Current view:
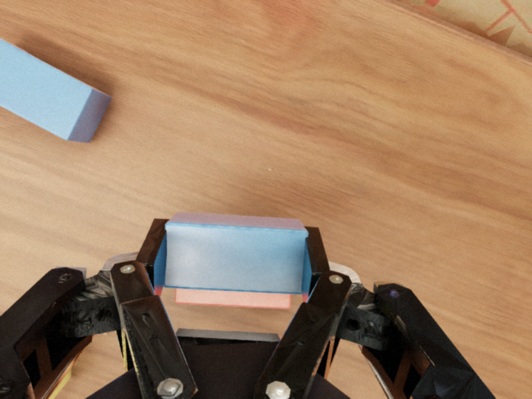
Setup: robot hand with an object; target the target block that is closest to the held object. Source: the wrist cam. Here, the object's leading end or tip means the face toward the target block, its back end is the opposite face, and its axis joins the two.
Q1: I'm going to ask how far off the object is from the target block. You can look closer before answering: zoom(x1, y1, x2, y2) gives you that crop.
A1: zoom(110, 120, 380, 390)
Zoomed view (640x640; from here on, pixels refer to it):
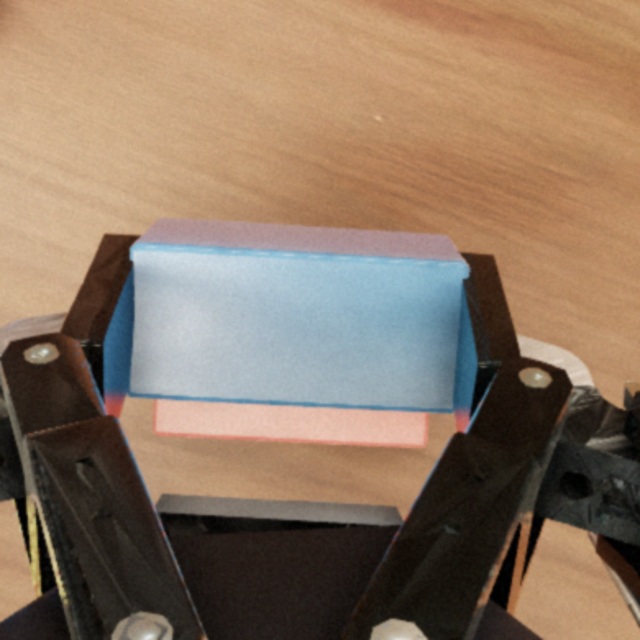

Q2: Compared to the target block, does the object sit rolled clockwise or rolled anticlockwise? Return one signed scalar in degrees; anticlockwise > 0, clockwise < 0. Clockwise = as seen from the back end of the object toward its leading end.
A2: -1

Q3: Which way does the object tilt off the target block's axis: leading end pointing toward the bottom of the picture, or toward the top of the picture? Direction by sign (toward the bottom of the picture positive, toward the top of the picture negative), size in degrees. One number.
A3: -2

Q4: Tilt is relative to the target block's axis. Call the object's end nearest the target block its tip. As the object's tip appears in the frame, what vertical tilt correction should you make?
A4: Tip tilted down

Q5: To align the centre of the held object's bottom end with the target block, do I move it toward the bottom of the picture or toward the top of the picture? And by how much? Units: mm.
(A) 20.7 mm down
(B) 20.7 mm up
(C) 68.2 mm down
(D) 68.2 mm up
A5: A

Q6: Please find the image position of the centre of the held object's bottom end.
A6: [300, 292]

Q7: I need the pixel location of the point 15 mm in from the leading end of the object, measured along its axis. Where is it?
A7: [298, 310]

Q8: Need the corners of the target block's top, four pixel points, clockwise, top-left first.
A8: [155, 305], [434, 317], [427, 449], [151, 438]

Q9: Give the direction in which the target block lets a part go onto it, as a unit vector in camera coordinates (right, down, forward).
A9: [-0.02, -0.09, 1.00]

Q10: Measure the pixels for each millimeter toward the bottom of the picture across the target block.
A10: 4.5

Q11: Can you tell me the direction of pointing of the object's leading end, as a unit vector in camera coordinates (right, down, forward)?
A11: [-0.05, -0.12, 0.99]

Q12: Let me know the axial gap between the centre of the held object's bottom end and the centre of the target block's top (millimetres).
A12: 10.3 mm

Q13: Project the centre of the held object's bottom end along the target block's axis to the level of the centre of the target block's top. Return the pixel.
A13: [302, 283]

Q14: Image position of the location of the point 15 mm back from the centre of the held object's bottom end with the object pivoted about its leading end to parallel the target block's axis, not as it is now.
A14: [297, 308]
